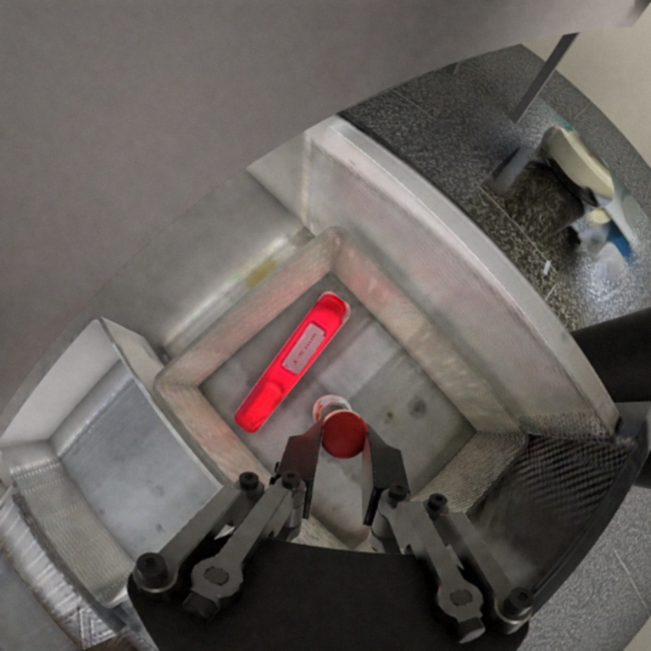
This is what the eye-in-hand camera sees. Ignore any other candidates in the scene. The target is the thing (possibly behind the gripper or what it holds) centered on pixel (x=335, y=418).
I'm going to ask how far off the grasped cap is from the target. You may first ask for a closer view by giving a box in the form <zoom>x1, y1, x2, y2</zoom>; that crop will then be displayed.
<zoom>290, 370, 390, 470</zoom>
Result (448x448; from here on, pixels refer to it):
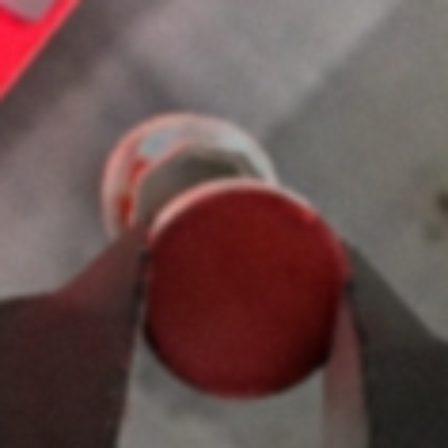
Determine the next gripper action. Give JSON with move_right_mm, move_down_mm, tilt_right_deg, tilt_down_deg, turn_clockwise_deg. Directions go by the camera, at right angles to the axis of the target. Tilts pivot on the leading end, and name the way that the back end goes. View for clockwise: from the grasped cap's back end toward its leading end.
{"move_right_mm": -3.1, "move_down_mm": -6.1, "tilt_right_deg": 2, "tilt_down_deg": -3, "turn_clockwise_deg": 0}
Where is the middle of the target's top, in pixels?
[205, 218]
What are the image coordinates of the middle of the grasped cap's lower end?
[237, 277]
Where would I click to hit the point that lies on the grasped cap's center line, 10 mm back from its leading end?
[243, 294]
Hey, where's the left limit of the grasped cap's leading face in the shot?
[135, 278]
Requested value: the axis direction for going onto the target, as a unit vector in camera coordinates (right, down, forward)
[-0.04, 0.20, 0.98]
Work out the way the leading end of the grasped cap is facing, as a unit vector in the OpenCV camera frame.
[-0.01, 0.15, 0.99]
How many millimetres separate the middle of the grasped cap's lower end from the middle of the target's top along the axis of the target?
Can't tell exactly from nearly end-on: about 0 to 15 mm. A look from the side would help.
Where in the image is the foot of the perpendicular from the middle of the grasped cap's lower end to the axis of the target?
[210, 224]
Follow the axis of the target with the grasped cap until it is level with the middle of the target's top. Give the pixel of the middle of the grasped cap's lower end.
[231, 268]
